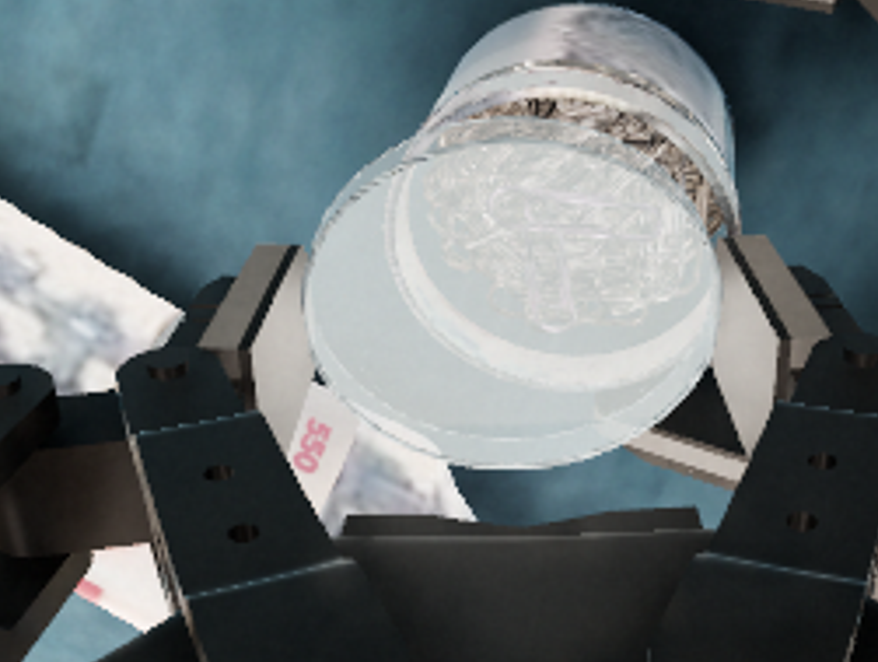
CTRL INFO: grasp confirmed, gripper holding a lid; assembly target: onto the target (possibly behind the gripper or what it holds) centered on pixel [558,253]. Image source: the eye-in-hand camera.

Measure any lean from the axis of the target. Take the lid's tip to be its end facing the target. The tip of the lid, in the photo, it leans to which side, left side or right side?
left
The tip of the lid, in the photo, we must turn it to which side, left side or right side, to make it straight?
right
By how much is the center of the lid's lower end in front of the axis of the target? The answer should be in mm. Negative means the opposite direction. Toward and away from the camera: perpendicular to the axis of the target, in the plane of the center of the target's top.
-2
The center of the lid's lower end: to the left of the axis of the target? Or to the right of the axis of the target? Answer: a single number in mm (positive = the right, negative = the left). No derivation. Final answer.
-5
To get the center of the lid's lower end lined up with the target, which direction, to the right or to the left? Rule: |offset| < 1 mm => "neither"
Right
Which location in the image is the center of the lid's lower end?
(511, 296)
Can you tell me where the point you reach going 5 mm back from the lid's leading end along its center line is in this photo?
(512, 317)
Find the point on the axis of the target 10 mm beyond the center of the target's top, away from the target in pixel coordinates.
(549, 289)
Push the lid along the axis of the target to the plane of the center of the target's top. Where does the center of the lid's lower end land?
(524, 254)
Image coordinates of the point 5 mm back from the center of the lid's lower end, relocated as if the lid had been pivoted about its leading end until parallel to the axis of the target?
(505, 315)
